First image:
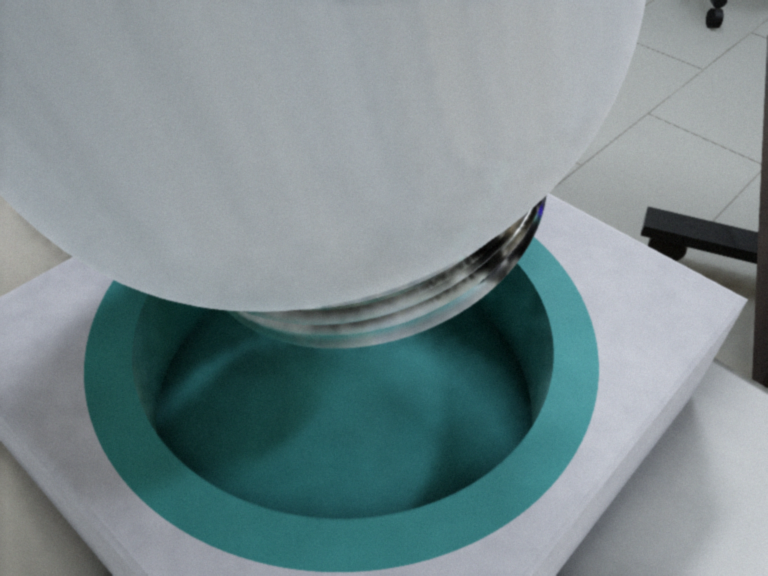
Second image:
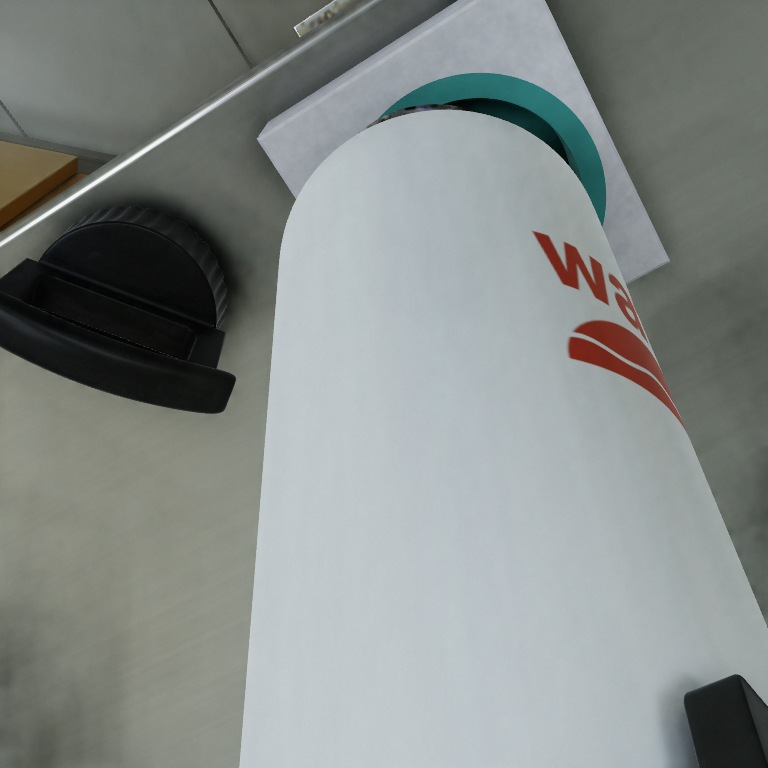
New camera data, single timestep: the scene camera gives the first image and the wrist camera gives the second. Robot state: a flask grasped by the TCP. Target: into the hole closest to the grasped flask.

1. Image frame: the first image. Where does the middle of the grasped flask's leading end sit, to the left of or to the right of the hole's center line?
Right
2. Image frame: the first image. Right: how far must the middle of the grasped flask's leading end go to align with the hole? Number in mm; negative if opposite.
-3
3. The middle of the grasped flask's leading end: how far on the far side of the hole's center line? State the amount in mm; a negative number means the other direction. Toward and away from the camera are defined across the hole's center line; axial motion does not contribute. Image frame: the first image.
18
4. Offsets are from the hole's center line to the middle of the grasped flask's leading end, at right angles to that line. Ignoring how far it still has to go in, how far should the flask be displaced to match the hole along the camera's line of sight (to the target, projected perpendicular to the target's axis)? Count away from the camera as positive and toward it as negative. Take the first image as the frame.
-18 mm
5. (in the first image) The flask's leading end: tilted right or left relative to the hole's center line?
Right
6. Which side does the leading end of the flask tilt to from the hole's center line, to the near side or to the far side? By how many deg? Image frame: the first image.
Far side, 7°
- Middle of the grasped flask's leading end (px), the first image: (366, 199)
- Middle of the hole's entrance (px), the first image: (345, 324)
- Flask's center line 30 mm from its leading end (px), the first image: (316, 61)
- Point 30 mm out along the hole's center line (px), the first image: (345, 188)
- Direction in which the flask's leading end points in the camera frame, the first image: [0.22, 0.58, 0.78]
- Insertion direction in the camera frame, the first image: [-0.03, 0.69, 0.72]
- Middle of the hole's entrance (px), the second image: (474, 210)
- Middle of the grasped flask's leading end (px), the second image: (428, 197)
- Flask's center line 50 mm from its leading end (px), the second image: (443, 291)
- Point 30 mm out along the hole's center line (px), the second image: (483, 236)
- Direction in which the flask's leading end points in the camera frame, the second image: [-0.04, -0.67, 0.74]
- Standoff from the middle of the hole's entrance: 14 mm
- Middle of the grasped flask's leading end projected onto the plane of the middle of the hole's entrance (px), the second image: (426, 186)
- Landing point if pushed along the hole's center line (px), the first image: (365, 254)
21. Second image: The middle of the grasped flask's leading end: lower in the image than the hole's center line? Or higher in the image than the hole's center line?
Higher
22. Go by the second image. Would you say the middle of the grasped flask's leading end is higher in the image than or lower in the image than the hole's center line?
Higher
